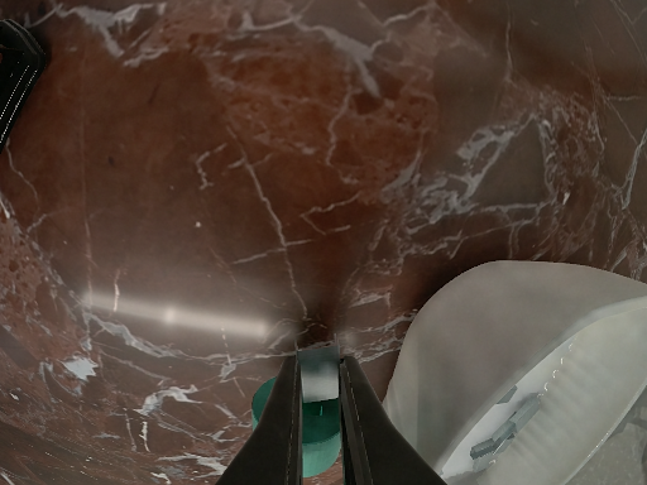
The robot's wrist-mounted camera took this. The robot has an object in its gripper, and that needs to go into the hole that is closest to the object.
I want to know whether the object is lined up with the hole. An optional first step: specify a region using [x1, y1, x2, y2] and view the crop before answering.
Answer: [240, 290, 390, 440]
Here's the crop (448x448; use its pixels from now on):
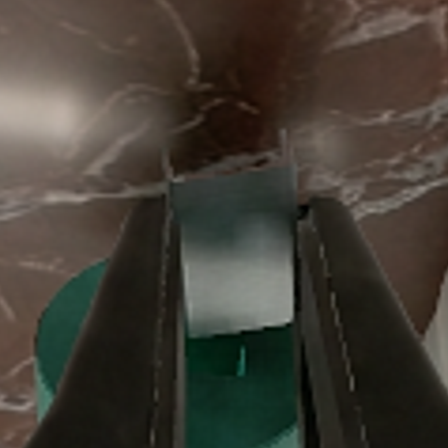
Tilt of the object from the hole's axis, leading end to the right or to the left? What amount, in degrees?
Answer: right, 9 deg
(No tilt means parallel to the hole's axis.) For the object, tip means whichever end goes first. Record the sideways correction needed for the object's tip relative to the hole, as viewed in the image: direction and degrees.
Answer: Left, 9°
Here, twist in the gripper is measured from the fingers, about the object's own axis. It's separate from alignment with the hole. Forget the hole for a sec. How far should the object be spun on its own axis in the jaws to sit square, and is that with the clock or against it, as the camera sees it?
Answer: 8 degrees with the clock
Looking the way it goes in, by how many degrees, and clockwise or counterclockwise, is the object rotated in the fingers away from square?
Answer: It's rotated 8° counterclockwise away from square.
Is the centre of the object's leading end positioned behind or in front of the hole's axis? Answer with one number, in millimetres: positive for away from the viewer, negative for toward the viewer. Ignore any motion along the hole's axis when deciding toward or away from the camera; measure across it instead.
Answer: 1
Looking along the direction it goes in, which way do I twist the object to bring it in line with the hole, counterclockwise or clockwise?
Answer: Twist it 13° clockwise.
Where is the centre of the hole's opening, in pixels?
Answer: (181, 344)
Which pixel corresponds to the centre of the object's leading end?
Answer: (238, 311)
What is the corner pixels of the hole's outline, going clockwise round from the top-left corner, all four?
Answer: (123, 311), (246, 327), (243, 377), (113, 360)
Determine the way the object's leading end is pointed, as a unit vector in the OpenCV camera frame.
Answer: [0.04, 0.94, 0.35]
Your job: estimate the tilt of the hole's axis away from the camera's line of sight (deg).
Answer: 41 deg
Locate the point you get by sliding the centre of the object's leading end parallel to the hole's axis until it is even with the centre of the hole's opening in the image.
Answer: (232, 346)
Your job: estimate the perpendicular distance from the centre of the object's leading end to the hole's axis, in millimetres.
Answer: 6 mm
